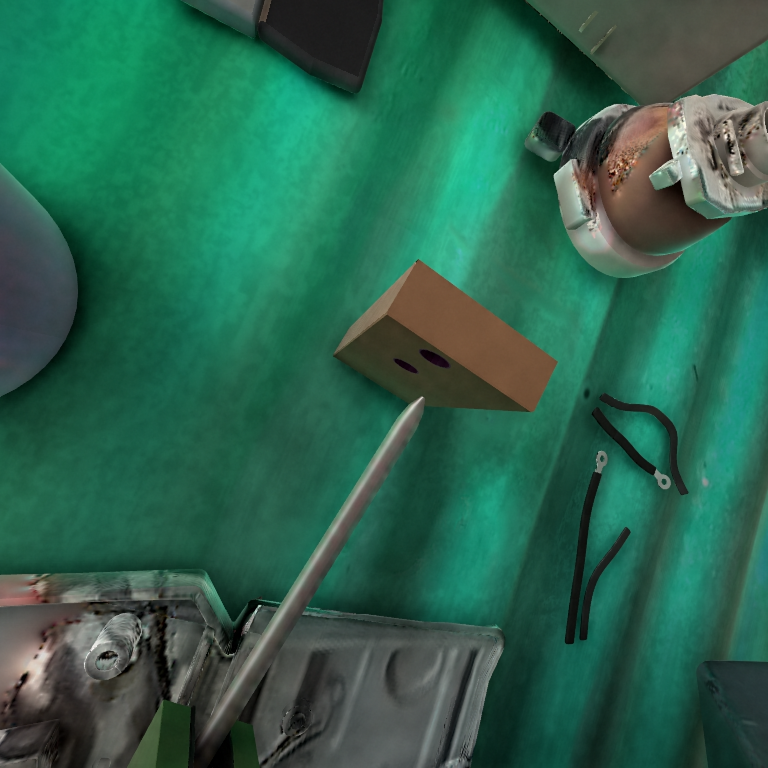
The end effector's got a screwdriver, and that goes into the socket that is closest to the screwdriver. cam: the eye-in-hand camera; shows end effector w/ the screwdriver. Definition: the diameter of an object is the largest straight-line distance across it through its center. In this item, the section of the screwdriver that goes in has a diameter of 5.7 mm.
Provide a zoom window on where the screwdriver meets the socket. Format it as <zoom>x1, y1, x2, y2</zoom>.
<zoom>300, 300, 520, 520</zoom>
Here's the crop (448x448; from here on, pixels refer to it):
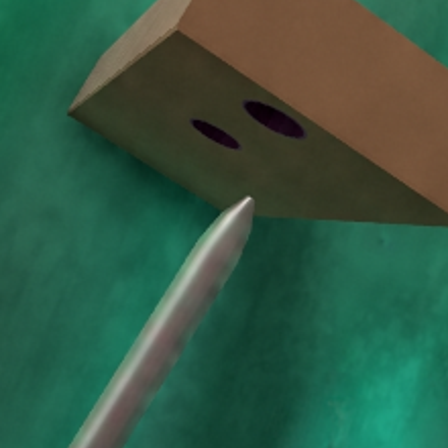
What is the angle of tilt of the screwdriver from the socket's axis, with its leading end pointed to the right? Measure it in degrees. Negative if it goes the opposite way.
3
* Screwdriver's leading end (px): [251, 198]
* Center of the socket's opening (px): [273, 119]
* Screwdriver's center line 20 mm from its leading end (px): [166, 332]
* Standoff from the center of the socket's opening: 10.4 mm
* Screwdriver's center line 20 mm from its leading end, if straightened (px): [174, 338]
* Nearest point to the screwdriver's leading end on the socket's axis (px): [235, 188]
